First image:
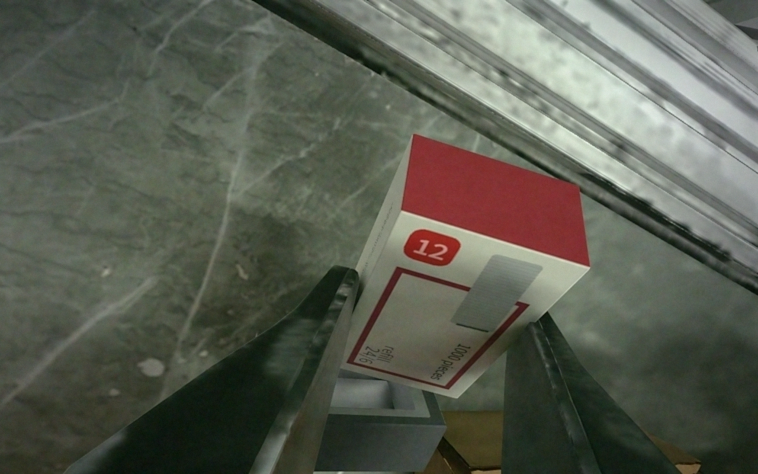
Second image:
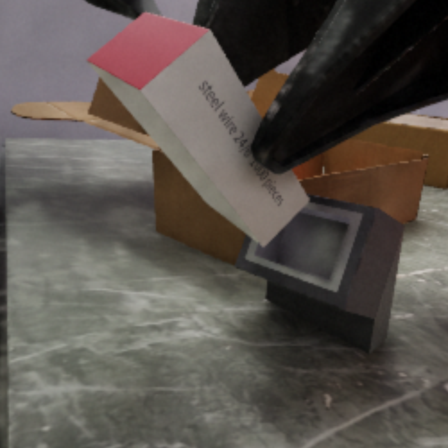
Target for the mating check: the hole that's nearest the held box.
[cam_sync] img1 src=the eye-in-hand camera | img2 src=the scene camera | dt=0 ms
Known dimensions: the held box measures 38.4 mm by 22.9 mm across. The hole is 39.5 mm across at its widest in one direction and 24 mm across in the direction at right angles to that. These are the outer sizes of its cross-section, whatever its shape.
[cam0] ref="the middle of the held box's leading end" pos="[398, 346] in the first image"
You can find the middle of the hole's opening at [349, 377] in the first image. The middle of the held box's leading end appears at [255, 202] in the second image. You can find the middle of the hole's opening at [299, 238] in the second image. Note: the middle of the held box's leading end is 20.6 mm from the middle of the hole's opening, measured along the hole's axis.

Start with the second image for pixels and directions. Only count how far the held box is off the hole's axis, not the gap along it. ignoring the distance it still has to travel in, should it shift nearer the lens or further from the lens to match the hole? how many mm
nearer the lens, 9 mm
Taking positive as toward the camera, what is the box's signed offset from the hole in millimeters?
-9 mm
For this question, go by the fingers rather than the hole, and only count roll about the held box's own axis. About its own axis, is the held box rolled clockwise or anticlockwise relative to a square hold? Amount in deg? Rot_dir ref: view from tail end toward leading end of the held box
1° anticlockwise
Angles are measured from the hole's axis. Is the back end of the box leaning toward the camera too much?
Yes
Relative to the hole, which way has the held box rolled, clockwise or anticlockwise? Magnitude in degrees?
14° clockwise
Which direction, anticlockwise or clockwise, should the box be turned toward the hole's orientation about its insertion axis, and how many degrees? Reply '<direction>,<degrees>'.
anticlockwise,14
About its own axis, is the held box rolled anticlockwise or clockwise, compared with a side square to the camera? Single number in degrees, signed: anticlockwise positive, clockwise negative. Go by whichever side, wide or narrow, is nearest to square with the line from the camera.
14
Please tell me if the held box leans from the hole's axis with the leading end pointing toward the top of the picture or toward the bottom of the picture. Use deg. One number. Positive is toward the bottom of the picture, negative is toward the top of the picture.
21
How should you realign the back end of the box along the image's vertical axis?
Tilt it down
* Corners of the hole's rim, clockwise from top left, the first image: [286, 345], [398, 354], [415, 410], [290, 404]
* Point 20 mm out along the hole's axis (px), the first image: [367, 330]
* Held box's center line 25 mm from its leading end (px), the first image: [426, 304]
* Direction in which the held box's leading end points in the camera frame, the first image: [-0.27, 0.60, 0.76]
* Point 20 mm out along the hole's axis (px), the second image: [266, 223]
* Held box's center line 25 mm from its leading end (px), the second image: [222, 155]
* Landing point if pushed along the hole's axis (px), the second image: [289, 218]
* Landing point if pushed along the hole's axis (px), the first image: [378, 394]
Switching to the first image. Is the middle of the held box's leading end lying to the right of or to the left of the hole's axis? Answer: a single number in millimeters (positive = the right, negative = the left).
10
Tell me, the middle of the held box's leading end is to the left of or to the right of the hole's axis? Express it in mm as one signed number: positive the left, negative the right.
-10
